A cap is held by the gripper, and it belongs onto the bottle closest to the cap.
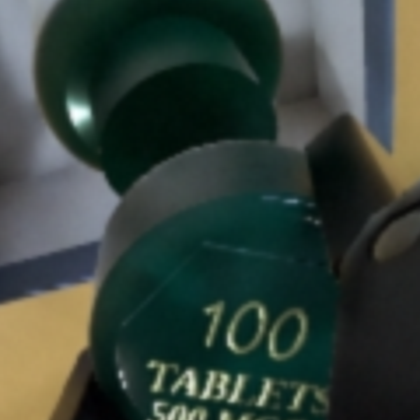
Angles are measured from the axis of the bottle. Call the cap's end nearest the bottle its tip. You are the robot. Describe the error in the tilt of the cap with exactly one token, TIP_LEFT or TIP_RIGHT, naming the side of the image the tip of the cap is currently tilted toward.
TIP_RIGHT

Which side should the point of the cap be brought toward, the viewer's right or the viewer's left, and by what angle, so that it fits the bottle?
The viewer's left, 5°

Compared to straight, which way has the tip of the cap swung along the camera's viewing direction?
Away from the camera

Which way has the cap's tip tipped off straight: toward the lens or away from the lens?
Away from the lens, by 12°.

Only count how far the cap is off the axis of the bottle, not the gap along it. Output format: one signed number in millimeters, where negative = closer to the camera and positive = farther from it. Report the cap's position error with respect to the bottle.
4
